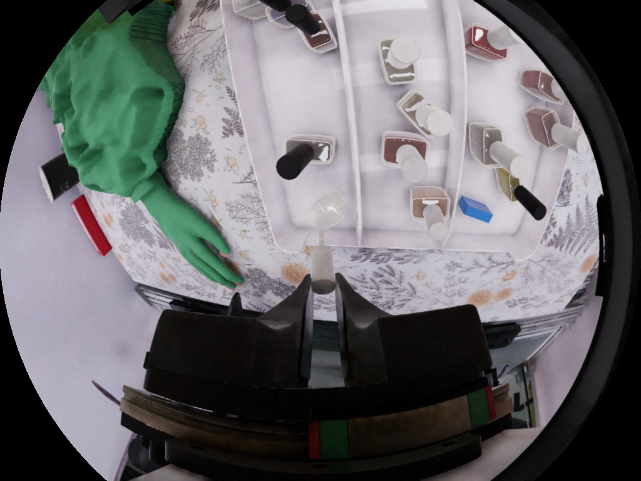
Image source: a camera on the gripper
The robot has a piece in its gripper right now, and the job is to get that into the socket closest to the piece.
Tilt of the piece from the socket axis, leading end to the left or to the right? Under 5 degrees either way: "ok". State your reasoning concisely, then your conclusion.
Leading end at (321, 230)
50 mm back along its center line: (322, 278)
If it were straight, that would be at (303, 276)
The difference has a component of 18.7 px to the right
At about 1.61 px/mm, that's 18.7 / 1.61 = 11.6 mm
Its tail end leans asin(11.6 / 50) = 13° that way, so its leading end points to the left
Answer: Left
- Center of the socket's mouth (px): (320, 228)
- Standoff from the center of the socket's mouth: 1.7 mm
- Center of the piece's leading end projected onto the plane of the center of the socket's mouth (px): (321, 229)
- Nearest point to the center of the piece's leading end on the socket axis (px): (319, 229)
